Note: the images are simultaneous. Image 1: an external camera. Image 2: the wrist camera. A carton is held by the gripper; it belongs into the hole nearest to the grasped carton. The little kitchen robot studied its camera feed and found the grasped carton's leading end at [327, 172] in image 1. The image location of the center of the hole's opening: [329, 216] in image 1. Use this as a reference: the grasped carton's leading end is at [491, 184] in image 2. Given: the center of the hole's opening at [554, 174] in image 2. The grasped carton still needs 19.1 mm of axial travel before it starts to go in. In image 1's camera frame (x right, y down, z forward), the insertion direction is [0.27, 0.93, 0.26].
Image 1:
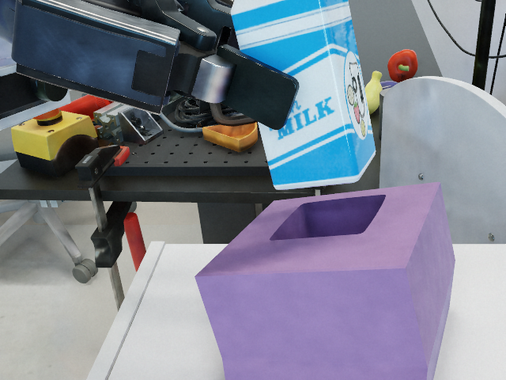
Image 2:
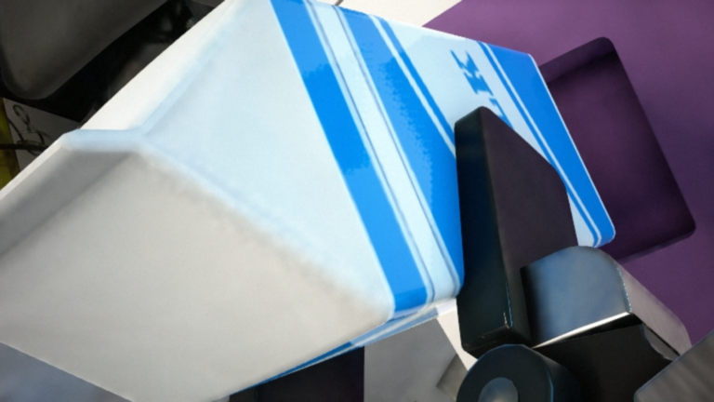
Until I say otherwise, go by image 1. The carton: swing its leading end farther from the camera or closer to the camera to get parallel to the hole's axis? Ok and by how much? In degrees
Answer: closer, 1°
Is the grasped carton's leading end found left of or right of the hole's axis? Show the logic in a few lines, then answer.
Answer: Leading end at [327, 172], hole at [329, 216]
Gap along the axis ≈ 19.1 mm
Pushed straight in, it lands at [336, 211]
Its miss has a component of 8.5 px right
Scale that way ≈ 2.19 px/mm
Offset = 8.5 / 2.19 = 3.9 mm
So: right
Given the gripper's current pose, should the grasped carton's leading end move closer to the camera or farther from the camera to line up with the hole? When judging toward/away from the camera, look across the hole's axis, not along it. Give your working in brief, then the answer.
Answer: Image 1: leading end at [327, 172], hole at [329, 216]
Image 2: leading end at [491, 184], hole at [554, 174]
Let g be the gap along the axis, d the offset away from image 1's camera, and s the offset to the right in image 1
s ≈ 3.9 mm
In image 1 it looks 19.5 mm out along the axis: 0.94 g + 0.34 d = 19.5
In image 2 it looks 12.3 mm out along the axis: 0.35 g + 0.77 d + 0.54 s = 12.3
Solving: g = 19.1 mm, d = 4.6 mm
So: closer
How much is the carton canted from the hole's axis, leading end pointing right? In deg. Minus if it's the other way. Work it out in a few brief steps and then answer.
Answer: Leading end at [327, 172]
50 mm back along its center line: [303, 63]
If it were straight, that would be at [299, 63]
The difference has a component of 3.7 px right
At about 2.36 px/mm, that's 3.7 / 2.36 = 1.6 mm
Its tail end leans asin(1.6 / 50) = 2° that way, so its leading end points left
So: -2
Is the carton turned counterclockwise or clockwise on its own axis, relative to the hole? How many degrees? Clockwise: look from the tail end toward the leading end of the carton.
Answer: counterclockwise, 2°
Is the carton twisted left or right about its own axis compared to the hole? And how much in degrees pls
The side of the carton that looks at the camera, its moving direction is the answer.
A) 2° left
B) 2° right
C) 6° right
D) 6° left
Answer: B
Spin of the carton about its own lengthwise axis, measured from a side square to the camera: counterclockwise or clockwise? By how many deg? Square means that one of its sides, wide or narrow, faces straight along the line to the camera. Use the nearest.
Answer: clockwise, 20°
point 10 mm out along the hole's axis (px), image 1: [324, 196]
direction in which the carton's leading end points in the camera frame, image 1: [0.24, 0.93, 0.29]
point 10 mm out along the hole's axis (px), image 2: [537, 178]
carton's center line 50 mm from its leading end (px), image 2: [344, 200]
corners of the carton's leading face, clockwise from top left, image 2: [384, 142], [532, 51], [621, 236], [454, 307]
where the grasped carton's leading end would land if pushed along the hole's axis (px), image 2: [528, 177]
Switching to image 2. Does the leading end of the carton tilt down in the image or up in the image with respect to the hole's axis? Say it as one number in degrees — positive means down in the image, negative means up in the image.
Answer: +2
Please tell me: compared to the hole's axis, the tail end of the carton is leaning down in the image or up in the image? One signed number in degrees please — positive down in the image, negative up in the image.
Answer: -2
